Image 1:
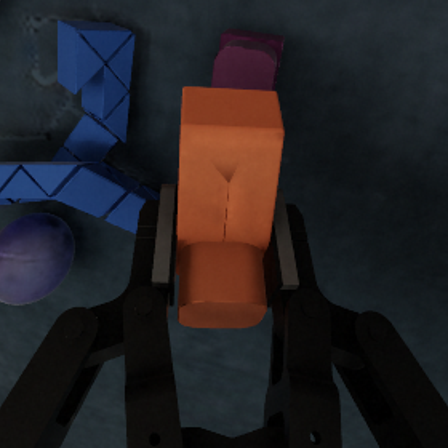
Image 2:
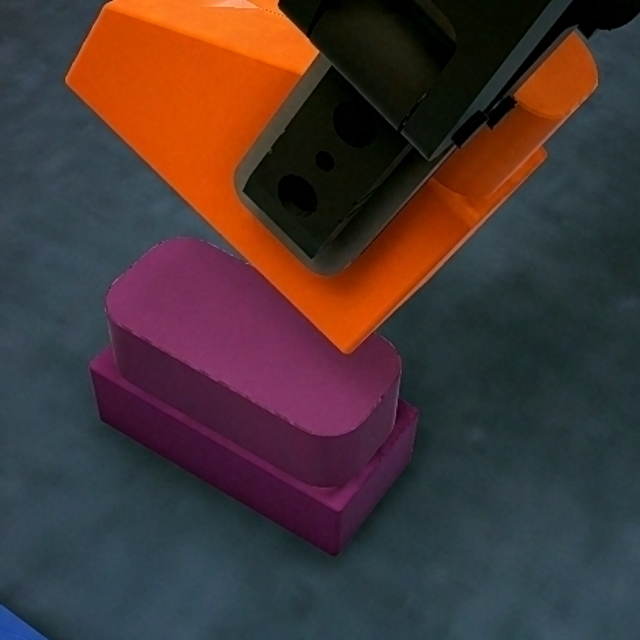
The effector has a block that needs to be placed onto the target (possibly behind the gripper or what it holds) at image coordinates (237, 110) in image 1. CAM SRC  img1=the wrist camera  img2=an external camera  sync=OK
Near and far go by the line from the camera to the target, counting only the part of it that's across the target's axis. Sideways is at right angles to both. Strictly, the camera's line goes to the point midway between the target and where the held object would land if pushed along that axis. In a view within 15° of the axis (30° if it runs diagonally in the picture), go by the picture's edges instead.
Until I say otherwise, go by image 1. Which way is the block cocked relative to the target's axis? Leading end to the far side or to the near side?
Near side
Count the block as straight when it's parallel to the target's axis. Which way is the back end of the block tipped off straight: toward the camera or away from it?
The back end is tipped away from the camera.
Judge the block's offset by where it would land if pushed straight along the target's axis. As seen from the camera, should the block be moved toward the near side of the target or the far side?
near
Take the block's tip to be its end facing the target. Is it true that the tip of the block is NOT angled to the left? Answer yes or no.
no
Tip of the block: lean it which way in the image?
Right
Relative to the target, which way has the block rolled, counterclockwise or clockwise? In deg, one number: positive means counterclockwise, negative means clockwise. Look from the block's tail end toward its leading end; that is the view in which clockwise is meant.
0
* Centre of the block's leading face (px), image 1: (221, 150)
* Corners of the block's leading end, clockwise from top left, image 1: (182, 85), (278, 90), (248, 196), (179, 194)
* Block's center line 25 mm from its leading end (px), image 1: (222, 206)
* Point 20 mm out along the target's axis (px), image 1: (230, 126)
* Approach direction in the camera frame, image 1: [0.21, -0.41, 0.89]
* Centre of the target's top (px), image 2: (254, 330)
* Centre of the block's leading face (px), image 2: (258, 186)
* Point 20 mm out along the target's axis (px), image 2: (251, 263)
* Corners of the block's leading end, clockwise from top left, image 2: (60, 81), (177, 27), (429, 277), (346, 359)
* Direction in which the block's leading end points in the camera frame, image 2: [-0.59, 0.50, 0.63]
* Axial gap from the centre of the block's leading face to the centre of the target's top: 41.0 mm
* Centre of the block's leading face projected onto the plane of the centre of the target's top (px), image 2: (262, 335)
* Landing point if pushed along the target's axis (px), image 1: (236, 114)
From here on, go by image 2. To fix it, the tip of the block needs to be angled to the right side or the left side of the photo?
It needs to be angled to the right side.
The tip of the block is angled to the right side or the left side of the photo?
It is angled to the left side.
